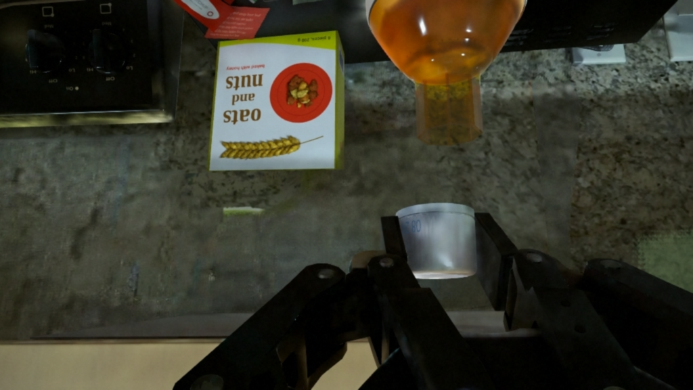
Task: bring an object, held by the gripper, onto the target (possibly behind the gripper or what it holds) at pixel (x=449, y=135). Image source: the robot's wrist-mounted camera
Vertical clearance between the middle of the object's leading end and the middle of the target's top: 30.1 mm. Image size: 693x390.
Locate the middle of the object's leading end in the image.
(434, 213)

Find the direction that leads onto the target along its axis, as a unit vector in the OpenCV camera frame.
[-0.01, -0.97, 0.22]

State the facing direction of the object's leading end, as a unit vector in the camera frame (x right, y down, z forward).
[0.01, -0.95, 0.30]

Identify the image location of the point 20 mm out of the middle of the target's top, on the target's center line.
(453, 184)

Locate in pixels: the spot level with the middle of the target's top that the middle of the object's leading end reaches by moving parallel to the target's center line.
(429, 142)

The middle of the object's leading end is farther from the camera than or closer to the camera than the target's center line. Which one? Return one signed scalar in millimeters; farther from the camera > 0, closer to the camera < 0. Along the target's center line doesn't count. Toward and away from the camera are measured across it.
5.7

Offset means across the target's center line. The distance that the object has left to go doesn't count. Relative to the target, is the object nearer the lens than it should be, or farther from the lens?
Farther

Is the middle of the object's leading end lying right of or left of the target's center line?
Left

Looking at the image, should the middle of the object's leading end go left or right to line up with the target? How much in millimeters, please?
Right, 8.0 mm

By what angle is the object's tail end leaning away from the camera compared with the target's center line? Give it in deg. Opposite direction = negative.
-5

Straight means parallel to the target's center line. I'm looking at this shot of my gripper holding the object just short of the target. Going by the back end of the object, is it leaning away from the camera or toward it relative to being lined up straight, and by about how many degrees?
Toward the camera, 5°
